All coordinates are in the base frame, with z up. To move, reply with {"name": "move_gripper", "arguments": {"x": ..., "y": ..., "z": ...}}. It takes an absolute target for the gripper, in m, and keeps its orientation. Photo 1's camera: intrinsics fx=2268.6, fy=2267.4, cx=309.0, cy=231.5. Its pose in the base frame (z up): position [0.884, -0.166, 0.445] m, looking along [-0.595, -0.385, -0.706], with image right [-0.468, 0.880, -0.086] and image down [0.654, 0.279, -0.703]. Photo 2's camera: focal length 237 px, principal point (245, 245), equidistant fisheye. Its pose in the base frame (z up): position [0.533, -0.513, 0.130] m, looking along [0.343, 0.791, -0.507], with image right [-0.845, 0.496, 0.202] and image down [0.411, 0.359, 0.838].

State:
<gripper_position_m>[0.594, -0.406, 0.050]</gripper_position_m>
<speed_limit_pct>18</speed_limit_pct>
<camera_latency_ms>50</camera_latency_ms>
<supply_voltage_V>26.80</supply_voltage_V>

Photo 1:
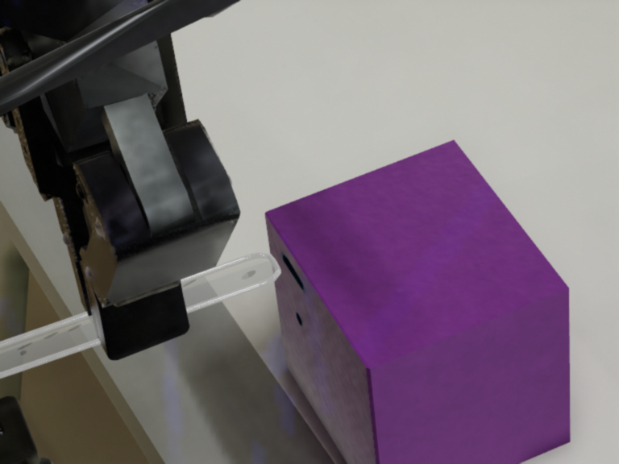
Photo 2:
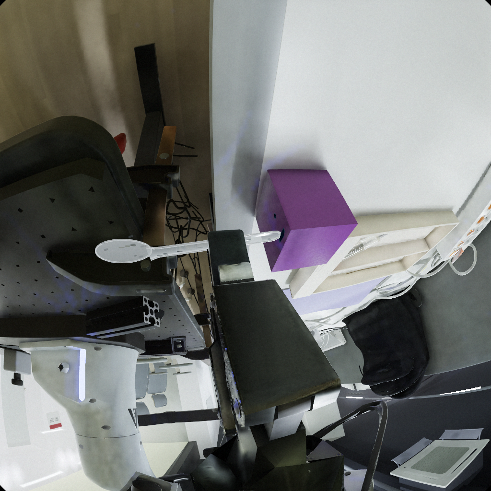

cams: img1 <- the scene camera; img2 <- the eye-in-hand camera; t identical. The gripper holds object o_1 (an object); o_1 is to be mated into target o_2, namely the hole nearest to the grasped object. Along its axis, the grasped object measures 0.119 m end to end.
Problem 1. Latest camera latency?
50 ms
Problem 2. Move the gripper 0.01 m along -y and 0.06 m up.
{"name": "move_gripper", "arguments": {"x": 0.594, "y": -0.416, "z": 0.110}}
